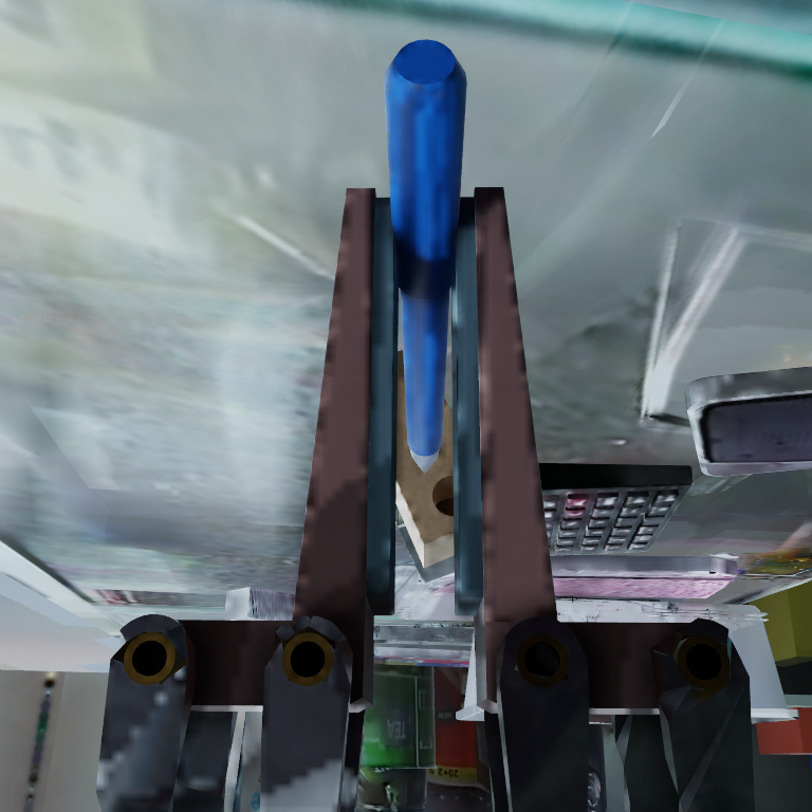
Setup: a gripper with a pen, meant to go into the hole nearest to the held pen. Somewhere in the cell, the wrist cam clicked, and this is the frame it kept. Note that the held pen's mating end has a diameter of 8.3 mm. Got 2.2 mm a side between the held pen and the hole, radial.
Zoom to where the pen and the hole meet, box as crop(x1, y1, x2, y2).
crop(320, 420, 520, 620)
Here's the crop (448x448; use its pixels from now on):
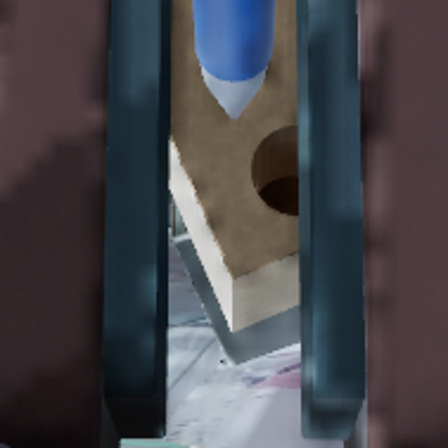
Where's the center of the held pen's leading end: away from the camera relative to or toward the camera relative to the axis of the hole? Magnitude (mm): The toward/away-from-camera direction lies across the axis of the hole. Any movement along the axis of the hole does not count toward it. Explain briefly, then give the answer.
Leading end at [234, 115], hole at [297, 170]
Gap along the axis ≈ 38.9 mm
Pushed straight in, it lands at [234, 204]
Its miss has a component of 38.0 px toward the camera
Scale that way ≈ 7.12 px/mm
Offset = 38.0 / 7.12 = 5.3 mm
Final answer: Toward, 5.3 mm
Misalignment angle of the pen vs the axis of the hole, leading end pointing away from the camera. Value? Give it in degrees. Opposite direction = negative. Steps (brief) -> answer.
If it were straight, the pen would be seen about 18° from end-on
It's seen about 20° from end-on
Its tail end leans 20 - 18 = 2° away from the camera, so its leading end points toward the camera
Final answer: -2
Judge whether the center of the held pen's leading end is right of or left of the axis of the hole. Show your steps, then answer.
Leading end at [234, 115], hole at [297, 170]
Gap along the axis ≈ 38.9 mm
Pushed straight in, it lands at [234, 204]
Its miss has a component of 61.6 px left
Scale that way ≈ 7.37 px/mm
Offset = 61.6 / 7.37 = 8.4 mm
Final answer: Left
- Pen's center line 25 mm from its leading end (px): [234, 35]
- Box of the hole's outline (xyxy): [250, 125, 345, 216]
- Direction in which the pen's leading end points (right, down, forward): [0.02, 0.41, 0.91]
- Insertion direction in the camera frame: [0.02, 0.38, 0.93]
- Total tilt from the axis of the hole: 2°
